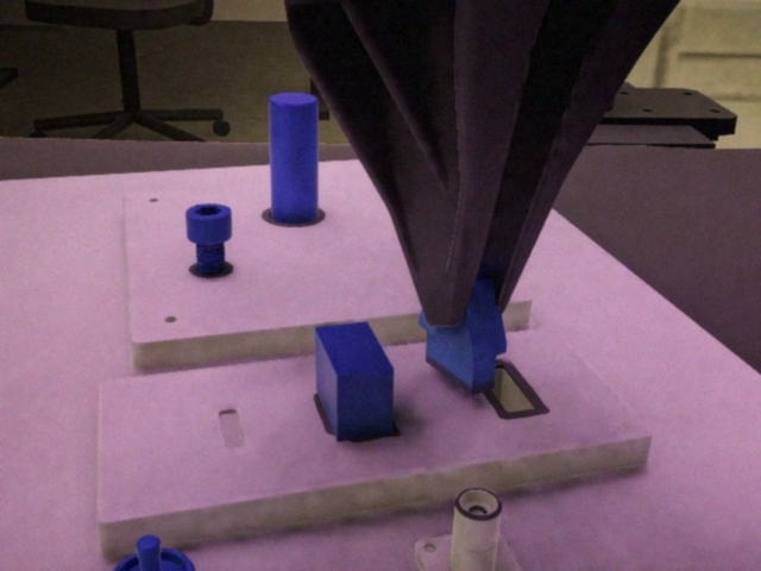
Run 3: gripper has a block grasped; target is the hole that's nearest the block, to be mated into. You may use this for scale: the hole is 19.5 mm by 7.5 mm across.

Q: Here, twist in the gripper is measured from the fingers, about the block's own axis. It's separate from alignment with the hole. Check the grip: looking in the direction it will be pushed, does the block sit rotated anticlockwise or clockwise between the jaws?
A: It sits rotated anticlockwise between the jaws.

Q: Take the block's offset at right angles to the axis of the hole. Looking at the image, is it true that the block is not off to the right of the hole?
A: Yes

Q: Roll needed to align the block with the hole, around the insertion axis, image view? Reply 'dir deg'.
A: cw 15.6

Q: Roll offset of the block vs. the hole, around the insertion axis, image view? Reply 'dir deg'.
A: ccw 15.6

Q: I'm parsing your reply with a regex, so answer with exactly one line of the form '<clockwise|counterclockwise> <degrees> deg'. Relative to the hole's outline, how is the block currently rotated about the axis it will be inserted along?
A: counterclockwise 15.6 deg

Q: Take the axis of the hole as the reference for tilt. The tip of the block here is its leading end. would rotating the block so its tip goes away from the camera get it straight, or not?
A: yes

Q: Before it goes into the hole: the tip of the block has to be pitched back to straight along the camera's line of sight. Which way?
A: Away from the lens

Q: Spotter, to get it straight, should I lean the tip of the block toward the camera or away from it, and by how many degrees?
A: Away from the camera, 2.1°
